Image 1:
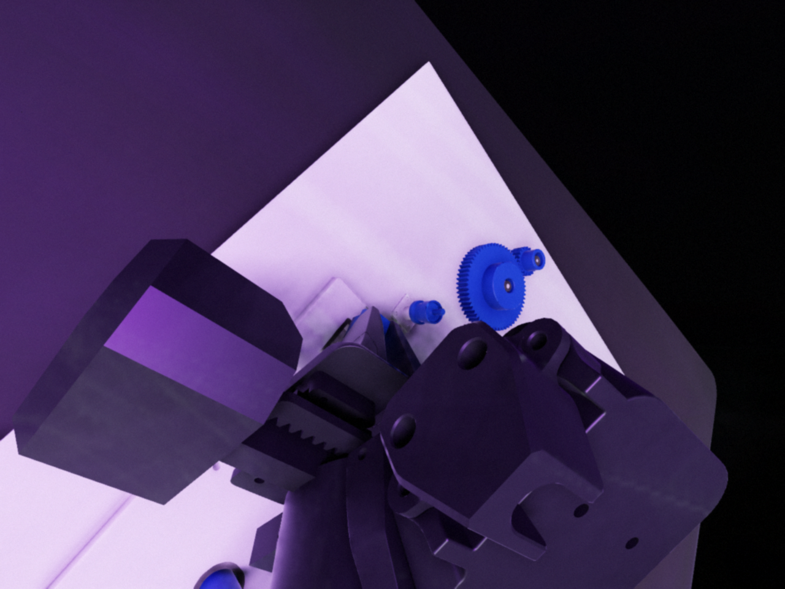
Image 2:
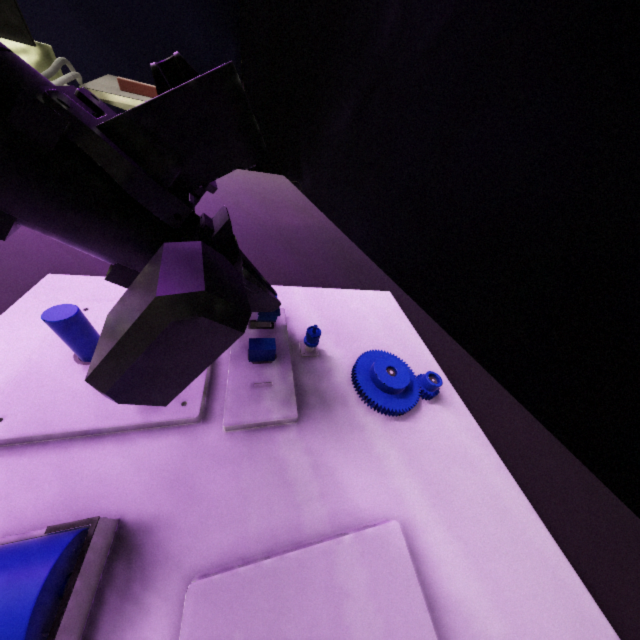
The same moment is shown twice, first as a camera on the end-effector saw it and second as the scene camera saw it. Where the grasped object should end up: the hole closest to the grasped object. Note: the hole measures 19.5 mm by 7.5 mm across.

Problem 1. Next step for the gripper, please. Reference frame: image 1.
Tilt the grasped object's back end 11° down in the image and 4° toward the camera, pivoting on its leading end. Turn it 9° clockwise, as seen from its back end. Move the grasped object 3.8 mm down in the image and 2.2 mm toward the camera. Then guide it straight in.
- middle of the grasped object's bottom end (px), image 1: [351, 334]
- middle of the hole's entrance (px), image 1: [341, 341]
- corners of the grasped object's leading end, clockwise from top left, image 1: [353, 317], [362, 323], [348, 352], [339, 346]
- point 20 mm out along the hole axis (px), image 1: [360, 342]
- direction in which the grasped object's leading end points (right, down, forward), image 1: [-0.63, 0.24, 0.74]
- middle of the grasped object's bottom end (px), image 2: [265, 319]
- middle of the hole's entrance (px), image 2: [261, 324]
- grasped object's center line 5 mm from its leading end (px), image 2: [267, 315]
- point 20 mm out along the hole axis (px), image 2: [261, 309]
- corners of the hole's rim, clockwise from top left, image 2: [250, 321], [271, 321], [271, 327], [250, 327]
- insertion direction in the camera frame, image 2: [-0.21, 0.70, 0.68]
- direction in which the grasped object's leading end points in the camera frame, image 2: [-0.38, 0.73, 0.57]
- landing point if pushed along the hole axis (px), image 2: [265, 323]
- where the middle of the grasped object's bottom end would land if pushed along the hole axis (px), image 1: [345, 334]
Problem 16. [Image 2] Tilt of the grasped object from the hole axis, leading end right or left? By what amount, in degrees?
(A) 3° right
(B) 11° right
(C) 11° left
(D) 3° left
C
